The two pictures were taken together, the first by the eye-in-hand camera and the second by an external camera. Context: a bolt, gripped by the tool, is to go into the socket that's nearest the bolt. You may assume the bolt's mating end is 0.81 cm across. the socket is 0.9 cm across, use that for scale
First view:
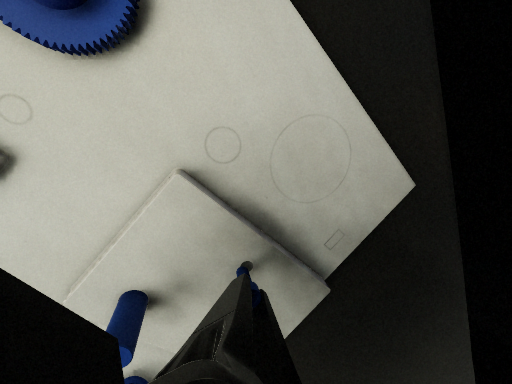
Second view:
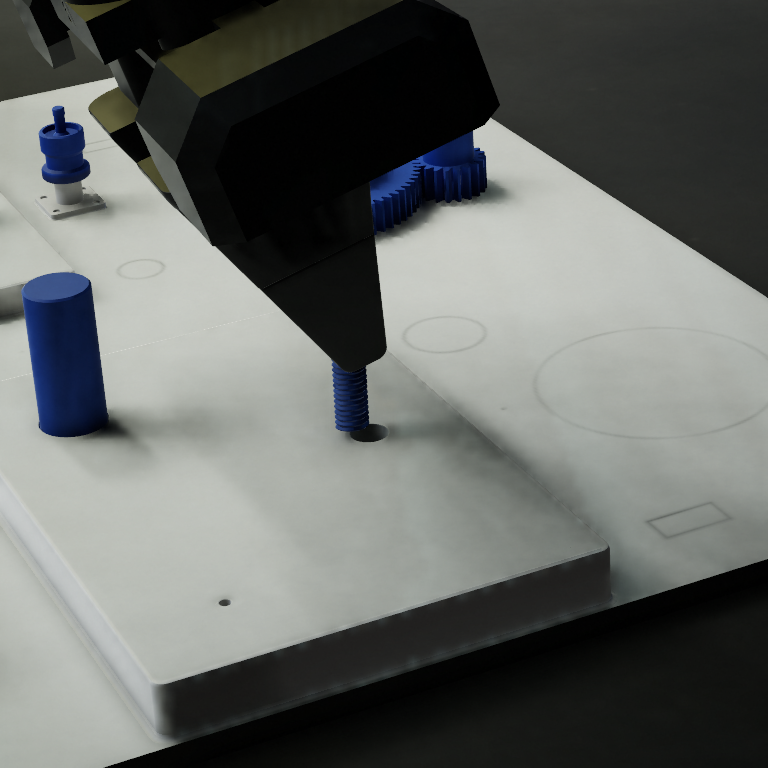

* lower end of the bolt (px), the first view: (242, 271)
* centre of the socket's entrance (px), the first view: (246, 266)
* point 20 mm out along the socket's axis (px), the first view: (253, 287)
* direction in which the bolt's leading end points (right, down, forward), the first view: [-0.22, -0.20, 0.95]
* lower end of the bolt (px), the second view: (352, 425)
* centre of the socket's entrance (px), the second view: (369, 432)
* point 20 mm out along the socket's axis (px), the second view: (364, 356)
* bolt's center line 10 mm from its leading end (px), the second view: (350, 385)
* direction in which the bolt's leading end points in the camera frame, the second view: [0.05, 0.93, 0.35]
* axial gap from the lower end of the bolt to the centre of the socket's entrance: 2 mm
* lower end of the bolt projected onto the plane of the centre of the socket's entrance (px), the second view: (353, 433)
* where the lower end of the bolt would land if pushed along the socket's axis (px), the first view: (241, 269)
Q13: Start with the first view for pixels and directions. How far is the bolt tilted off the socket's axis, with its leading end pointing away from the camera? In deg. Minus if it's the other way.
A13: 6.2
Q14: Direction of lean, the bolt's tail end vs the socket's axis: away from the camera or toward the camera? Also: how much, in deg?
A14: toward, 6.2 deg
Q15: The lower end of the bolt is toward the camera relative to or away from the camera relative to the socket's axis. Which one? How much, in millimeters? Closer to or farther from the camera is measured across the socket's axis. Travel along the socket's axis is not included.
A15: 0 mm
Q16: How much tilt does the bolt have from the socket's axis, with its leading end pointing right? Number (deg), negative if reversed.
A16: 0.1
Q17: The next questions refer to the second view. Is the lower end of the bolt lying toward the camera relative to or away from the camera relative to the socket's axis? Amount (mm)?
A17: 0 mm
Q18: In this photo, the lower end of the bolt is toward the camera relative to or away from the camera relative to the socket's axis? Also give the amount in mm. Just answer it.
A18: 0 mm
